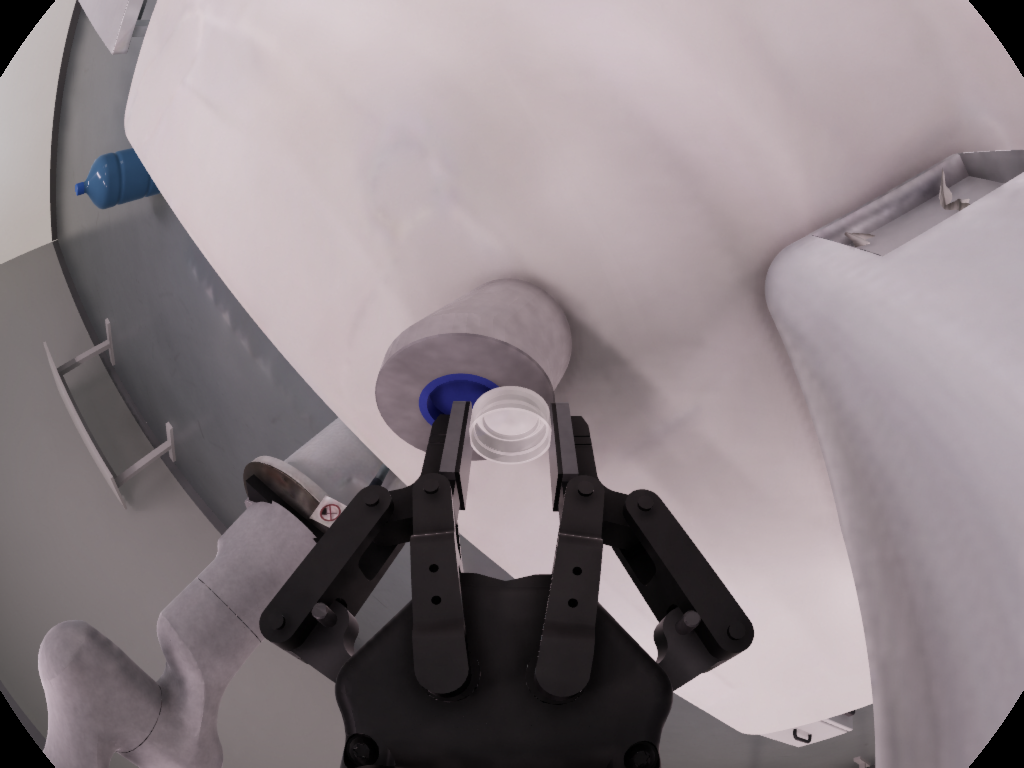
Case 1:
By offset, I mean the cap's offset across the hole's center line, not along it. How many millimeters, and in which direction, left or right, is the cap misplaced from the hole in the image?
19.7 mm, right
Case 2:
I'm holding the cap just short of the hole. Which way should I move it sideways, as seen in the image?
Left.
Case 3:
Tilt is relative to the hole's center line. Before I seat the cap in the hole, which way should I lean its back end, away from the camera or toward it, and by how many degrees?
Away from the camera, by 3 degrees.
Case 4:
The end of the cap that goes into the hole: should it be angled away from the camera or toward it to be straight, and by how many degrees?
Toward the camera, 3°
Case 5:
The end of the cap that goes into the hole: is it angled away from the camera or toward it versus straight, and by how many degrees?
Away from the camera, 3°
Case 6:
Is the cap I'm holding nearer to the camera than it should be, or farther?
It's nearer than it should be.
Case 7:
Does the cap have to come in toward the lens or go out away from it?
out
